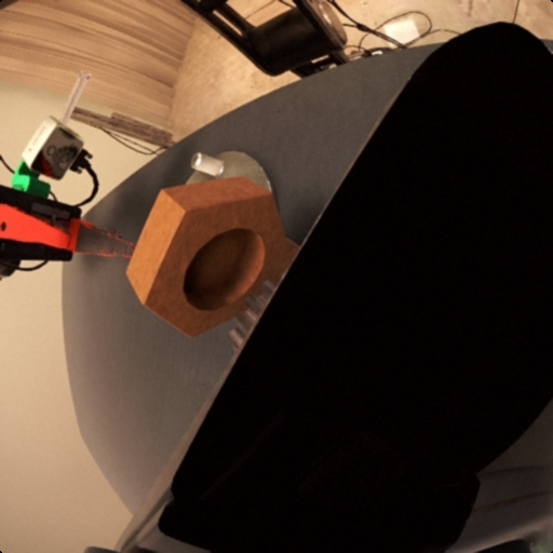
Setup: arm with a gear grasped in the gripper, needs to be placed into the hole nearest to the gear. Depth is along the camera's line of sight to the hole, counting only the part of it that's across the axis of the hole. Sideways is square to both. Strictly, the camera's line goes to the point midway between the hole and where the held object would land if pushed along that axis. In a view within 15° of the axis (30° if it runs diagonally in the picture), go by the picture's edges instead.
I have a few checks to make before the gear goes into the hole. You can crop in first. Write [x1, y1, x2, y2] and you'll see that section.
[130, 150, 370, 390]
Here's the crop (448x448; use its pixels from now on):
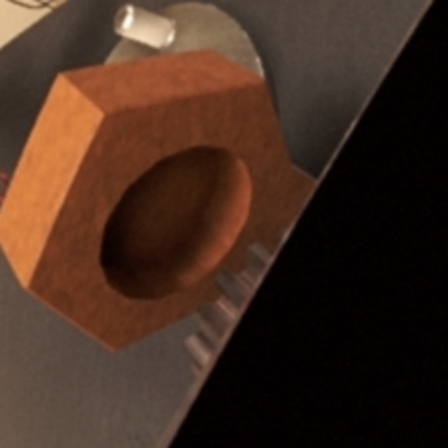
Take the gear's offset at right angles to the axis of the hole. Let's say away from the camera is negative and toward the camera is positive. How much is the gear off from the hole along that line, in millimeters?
-6.1 mm
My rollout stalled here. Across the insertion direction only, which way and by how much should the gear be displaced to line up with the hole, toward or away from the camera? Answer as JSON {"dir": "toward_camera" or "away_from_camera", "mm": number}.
{"dir": "toward_camera", "mm": 6.1}
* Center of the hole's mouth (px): (181, 228)
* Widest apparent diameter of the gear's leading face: 193 px
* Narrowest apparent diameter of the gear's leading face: 101 px
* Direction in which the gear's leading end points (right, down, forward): [-0.62, -0.52, 0.58]
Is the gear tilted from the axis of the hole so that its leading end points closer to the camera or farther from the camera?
Farther
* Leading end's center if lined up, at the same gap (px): (255, 300)
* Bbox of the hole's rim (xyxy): [99, 146, 251, 299]
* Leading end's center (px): (265, 307)
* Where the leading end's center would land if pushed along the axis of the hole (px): (193, 237)
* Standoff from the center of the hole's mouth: 27.3 mm
